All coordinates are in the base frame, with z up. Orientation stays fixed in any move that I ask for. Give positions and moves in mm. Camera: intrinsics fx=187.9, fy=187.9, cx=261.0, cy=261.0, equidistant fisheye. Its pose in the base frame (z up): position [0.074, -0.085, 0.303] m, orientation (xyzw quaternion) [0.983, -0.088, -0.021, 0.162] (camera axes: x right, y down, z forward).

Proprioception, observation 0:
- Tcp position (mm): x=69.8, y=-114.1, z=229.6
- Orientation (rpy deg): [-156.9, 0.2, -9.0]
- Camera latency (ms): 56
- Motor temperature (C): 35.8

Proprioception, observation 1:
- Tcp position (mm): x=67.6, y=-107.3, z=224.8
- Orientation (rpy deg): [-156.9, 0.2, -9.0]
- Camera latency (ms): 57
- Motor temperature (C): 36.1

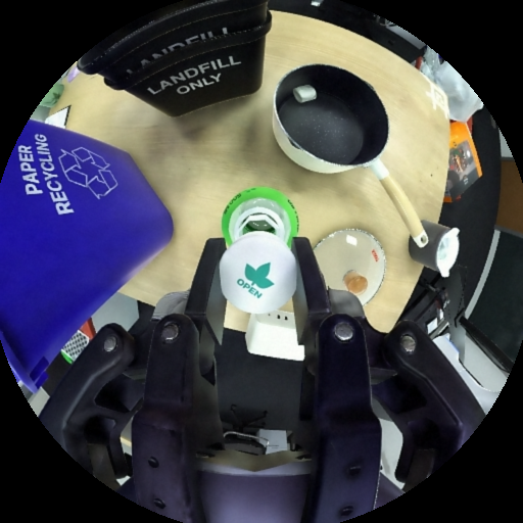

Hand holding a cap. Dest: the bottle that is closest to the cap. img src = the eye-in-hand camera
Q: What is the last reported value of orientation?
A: [-156.9, 0.2, -9.0]

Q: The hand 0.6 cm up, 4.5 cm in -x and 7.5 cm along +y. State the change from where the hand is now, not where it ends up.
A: x=-45.0, y=75.0, z=6.0

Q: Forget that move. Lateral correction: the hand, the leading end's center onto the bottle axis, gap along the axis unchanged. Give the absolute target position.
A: x=68.2, y=-99.6, z=224.8
